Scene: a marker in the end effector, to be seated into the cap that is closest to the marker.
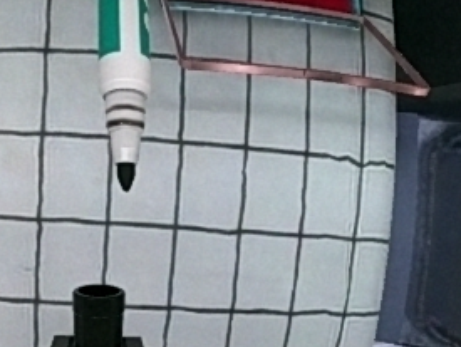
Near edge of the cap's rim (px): [98, 296]
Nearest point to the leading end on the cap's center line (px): [99, 190]
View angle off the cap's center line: 74°
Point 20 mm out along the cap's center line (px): [99, 225]

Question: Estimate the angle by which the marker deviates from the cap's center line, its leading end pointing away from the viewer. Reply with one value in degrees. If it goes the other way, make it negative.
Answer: -16

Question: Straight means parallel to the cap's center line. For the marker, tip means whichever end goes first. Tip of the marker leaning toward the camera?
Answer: Yes
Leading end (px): [126, 191]

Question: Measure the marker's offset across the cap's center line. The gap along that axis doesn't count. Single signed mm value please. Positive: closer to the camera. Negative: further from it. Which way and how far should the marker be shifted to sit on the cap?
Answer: -3.4
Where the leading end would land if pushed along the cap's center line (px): [124, 294]
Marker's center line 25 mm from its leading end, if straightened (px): [126, 104]
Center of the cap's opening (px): [98, 290]
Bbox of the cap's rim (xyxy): [77, 285, 119, 296]
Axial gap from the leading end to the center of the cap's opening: 30.3 mm
